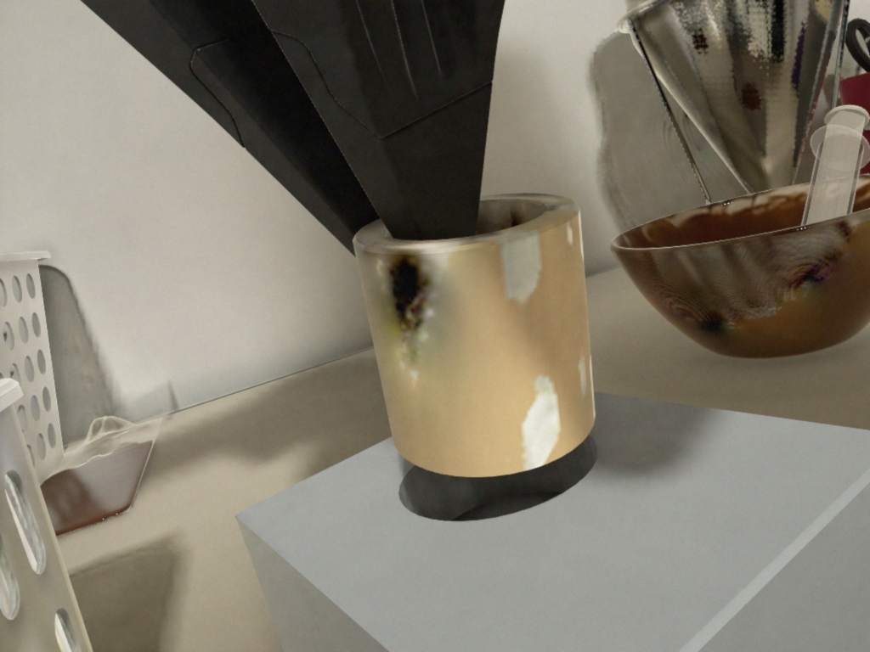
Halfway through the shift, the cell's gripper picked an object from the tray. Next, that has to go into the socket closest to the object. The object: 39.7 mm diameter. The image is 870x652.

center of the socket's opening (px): [496, 465]
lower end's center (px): [491, 417]
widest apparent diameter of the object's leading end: 203 px
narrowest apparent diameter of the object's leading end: 101 px
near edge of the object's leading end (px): [505, 474]
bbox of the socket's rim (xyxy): [399, 423, 597, 521]
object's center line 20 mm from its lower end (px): [478, 324]
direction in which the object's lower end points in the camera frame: [0.15, 0.92, 0.35]
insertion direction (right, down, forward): [0.26, 0.95, 0.20]
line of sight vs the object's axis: 61°
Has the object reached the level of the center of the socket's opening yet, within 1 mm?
no
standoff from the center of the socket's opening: 11.1 mm
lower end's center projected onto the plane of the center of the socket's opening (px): [505, 468]
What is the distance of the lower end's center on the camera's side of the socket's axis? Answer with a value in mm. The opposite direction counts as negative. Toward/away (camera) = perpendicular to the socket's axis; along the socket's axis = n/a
2.4
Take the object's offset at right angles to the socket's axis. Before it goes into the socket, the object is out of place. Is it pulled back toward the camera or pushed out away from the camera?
Pulled back
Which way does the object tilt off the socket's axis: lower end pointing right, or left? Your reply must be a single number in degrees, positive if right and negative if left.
-6
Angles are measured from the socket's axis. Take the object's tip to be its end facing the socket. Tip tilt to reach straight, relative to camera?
9° toward the camera.
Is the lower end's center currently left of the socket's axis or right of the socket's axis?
right
